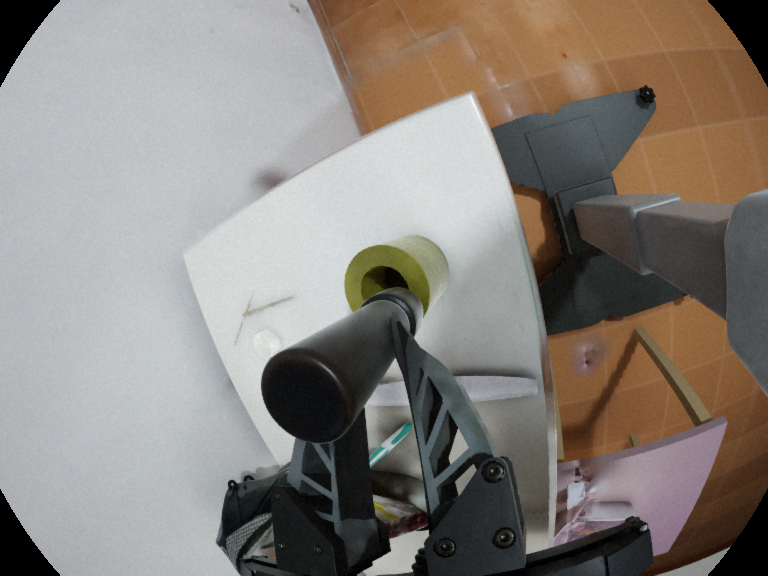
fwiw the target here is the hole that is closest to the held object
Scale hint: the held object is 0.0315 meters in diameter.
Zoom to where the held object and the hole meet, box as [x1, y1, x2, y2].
[240, 210, 480, 450]
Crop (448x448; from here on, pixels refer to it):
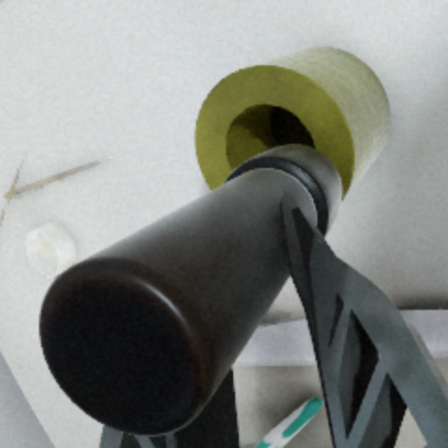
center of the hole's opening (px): (269, 152)
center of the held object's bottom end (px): (296, 190)
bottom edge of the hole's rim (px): (269, 198)
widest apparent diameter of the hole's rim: 99 px
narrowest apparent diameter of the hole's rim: 85 px
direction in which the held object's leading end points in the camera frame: [0.24, -0.11, 0.96]
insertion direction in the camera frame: [0.40, -0.27, 0.88]
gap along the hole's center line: 4.9 mm
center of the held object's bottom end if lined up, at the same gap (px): (263, 156)
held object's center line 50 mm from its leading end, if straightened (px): (225, 256)
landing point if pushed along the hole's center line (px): (301, 185)
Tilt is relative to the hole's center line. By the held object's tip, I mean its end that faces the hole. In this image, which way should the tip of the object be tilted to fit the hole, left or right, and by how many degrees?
Right, 9 degrees
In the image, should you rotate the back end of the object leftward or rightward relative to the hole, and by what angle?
Leftward, 9°
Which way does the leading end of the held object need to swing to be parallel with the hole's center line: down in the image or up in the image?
up
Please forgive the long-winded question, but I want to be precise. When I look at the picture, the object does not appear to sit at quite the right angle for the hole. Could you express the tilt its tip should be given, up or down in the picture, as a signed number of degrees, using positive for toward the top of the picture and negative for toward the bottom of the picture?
+10°
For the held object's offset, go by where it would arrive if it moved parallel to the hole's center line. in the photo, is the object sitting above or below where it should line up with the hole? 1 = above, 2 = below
2
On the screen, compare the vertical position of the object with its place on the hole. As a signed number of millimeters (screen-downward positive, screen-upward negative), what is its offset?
+10.0 mm
